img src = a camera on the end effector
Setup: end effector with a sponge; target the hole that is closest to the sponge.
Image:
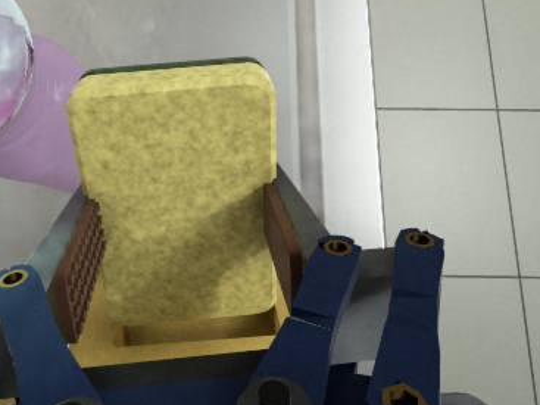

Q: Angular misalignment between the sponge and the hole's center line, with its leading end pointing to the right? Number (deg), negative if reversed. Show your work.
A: Leading end at [194, 301]
50 mm back along its center line: [183, 195]
If it were straight, that would be at [183, 181]
The difference has a component of 2.0 px to the left
At about 2.8 px/mm, that's 2.0 / 2.8 = 0.7 mm
Its tail end leans asin(0.7 / 50) = 1° that way, so its leading end points to the right
=> 1
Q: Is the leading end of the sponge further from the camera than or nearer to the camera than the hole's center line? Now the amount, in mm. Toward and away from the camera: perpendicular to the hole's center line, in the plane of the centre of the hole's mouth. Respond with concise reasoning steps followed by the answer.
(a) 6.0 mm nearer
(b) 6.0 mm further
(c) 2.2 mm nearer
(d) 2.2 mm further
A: Leading end at [194, 301], hole at [197, 320]
Gap along the axis ≈ 7.3 mm
Pushed straight in, it lands at [195, 317]
Its miss has a component of 3.7 px further from the camera
Scale that way ≈ 1.7 px/mm
Offset = 3.7 / 1.7 = 2.2 mm
=> d
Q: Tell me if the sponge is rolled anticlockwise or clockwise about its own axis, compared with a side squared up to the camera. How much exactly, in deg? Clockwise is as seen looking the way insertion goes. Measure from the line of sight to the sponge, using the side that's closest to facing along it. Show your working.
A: Across its leading end, its midline runs from [121, 308] to [265, 294]
Square to the camera, that would run from [121, 311] to [265, 291]
So it's rolled about 3° clockwise
=> 3° clockwise
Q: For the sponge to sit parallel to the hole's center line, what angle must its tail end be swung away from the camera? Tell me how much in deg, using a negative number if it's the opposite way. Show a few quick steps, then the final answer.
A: If it were straight, the sponge would be seen about 55° from end-on
It's seen about 43° from end-on
Its tail end leans 55 - 43 = 12° nearer to the camera, so its leading end points further from the camera
=> 12
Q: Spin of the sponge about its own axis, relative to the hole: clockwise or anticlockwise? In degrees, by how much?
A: 1° anticlockwise
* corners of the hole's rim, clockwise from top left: [121, 308], [273, 297], [282, 334], [111, 347]
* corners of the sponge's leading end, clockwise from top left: [124, 288], [261, 275], [270, 315], [118, 330]
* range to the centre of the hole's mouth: 19.8 cm
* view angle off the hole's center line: 53°
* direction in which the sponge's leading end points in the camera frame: [0.06, 0.91, 0.41]
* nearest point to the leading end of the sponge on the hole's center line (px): [195, 304]
